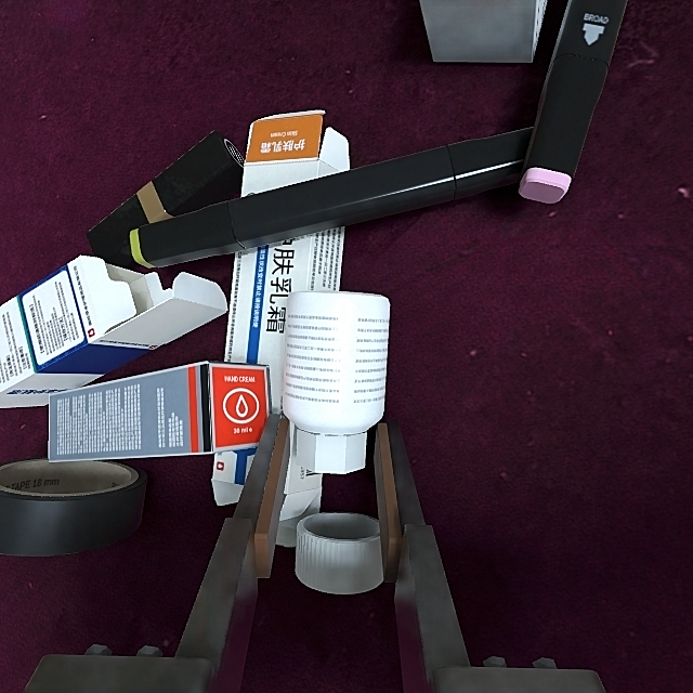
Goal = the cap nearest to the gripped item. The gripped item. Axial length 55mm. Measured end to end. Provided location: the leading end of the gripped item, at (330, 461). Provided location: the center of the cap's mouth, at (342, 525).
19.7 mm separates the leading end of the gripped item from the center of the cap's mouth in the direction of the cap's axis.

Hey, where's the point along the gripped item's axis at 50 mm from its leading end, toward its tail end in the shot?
(338, 310)

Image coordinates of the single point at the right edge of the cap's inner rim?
(381, 526)

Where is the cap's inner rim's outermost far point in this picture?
(342, 513)

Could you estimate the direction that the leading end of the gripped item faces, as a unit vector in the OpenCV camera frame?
[-0.05, 1.00, 0.07]

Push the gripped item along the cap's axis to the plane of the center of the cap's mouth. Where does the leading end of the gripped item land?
(327, 522)

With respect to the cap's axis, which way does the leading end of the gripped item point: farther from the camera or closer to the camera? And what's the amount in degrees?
farther, 7°

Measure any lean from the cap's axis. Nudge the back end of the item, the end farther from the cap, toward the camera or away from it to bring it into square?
Away from it

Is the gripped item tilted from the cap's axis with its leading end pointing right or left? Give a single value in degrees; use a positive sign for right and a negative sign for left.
0

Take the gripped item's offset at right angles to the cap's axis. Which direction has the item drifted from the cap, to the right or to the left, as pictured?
It has drifted to the left.

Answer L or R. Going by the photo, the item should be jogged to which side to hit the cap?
R

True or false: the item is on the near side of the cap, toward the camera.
False
